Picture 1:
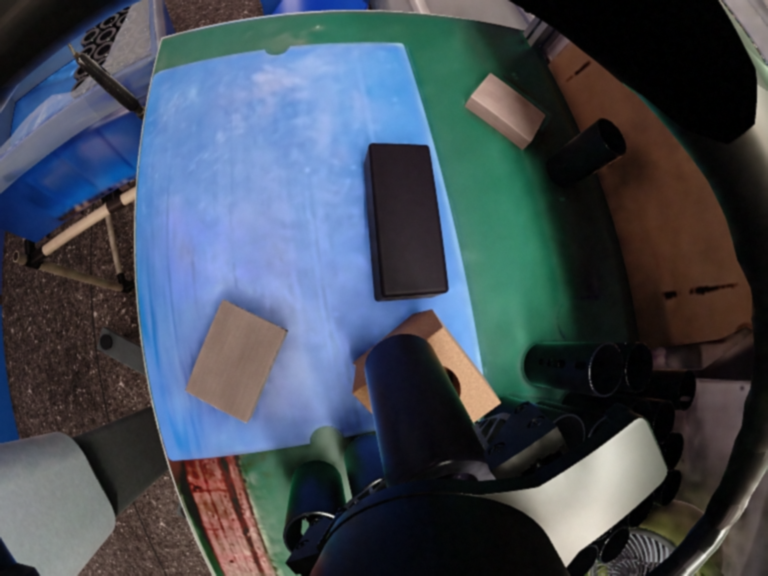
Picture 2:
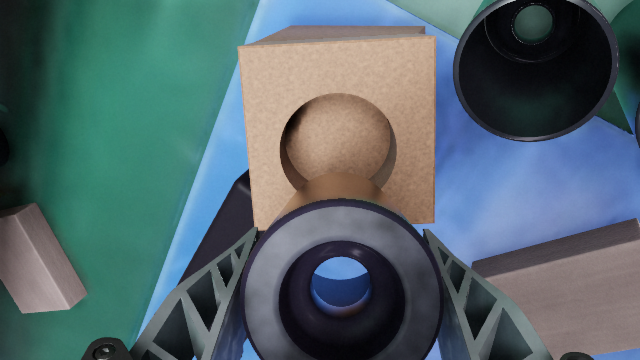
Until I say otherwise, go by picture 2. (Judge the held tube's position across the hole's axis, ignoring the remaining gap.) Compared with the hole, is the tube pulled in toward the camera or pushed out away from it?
Pushed out

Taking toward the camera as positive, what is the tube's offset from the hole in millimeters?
-34.8 mm

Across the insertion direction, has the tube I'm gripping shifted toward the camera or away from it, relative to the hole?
It has shifted away from the camera.

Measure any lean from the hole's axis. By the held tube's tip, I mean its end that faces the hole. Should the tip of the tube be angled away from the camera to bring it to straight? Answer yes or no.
no

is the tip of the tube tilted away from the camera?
yes

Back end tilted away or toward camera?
toward
